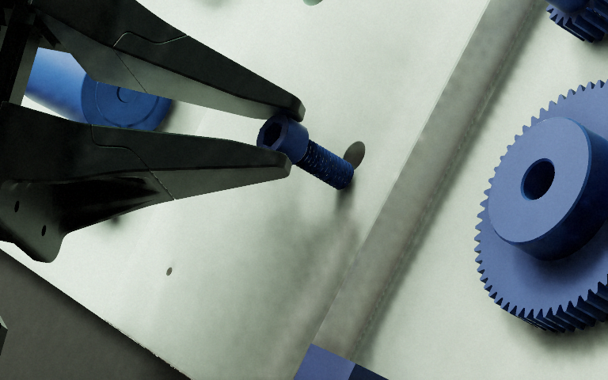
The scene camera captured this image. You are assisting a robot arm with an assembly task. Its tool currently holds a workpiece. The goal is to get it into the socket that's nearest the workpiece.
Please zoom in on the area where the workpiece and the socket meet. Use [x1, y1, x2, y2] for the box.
[260, 80, 400, 220]
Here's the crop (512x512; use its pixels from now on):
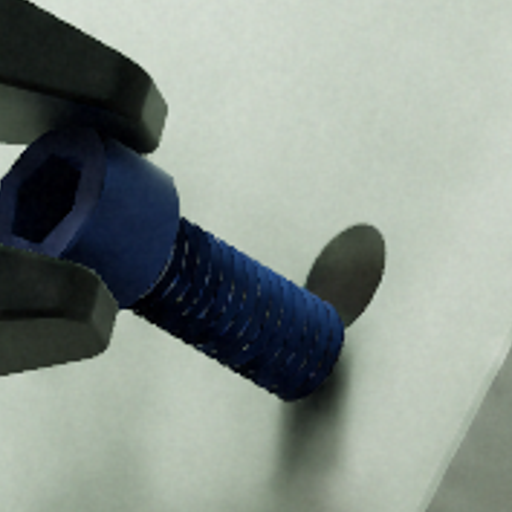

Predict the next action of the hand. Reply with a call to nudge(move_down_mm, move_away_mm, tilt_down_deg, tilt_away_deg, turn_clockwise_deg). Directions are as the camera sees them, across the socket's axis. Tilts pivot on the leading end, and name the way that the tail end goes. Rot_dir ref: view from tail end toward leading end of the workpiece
nudge(-6.0, 2.4, 1, 4, 0)
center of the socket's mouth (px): [342, 279]
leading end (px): [309, 354]
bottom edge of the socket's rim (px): [312, 333]
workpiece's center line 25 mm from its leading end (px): [72, 214]
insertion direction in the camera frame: [0.74, 0.40, 0.55]
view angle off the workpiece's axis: 53°
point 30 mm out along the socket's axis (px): [40, 112]
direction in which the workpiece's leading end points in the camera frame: [0.70, 0.40, 0.60]
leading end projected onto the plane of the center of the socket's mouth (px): [319, 359]
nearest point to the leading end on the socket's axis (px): [333, 274]
